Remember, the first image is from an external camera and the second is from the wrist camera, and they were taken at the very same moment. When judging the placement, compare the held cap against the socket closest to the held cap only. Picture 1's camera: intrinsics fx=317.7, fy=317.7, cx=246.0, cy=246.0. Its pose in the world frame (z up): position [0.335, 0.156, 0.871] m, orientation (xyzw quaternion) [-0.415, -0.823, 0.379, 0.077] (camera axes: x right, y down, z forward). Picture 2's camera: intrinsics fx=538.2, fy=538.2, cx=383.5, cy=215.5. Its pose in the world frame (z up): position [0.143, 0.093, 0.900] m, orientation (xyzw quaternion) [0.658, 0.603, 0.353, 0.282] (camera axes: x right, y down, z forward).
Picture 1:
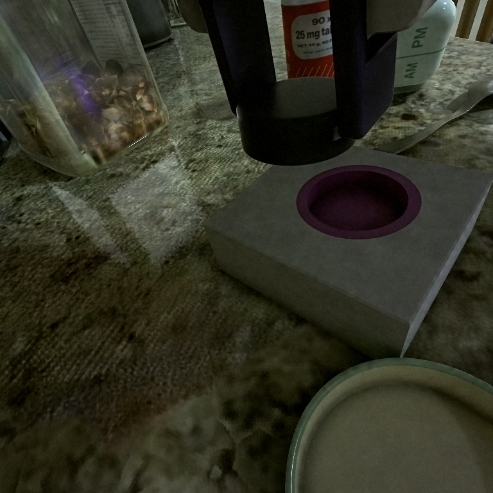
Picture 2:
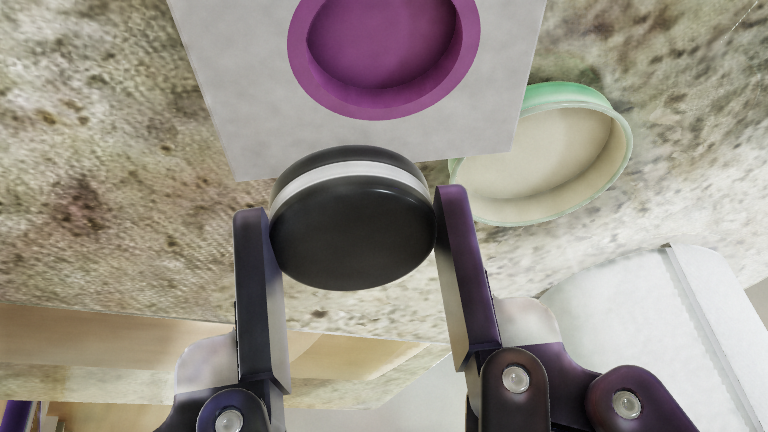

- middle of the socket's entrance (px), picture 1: (355, 197)
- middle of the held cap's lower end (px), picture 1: (297, 137)
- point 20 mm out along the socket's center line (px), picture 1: (358, 156)
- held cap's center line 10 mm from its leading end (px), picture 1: (297, 109)
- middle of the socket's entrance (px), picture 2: (385, 48)
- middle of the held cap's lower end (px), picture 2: (349, 202)
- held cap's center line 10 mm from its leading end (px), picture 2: (353, 233)
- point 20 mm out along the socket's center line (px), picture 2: (395, 99)
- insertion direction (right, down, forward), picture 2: [-0.12, -0.80, 0.59]
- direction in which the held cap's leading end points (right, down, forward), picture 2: [-0.13, -0.76, 0.64]
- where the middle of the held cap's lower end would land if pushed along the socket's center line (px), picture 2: (339, 108)
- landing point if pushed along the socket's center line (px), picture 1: (303, 213)
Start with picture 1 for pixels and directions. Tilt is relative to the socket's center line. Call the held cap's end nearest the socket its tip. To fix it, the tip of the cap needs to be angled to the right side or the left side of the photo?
It needs to be angled to the right side.
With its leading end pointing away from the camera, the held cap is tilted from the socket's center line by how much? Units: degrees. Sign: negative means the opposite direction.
-3
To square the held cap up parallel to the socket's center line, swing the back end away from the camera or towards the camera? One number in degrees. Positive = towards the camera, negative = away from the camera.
3
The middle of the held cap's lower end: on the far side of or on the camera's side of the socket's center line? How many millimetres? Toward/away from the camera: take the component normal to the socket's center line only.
camera's side, 9 mm
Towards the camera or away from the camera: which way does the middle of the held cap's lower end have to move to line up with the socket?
away
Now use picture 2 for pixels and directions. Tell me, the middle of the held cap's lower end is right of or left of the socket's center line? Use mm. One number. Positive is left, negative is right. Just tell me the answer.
15
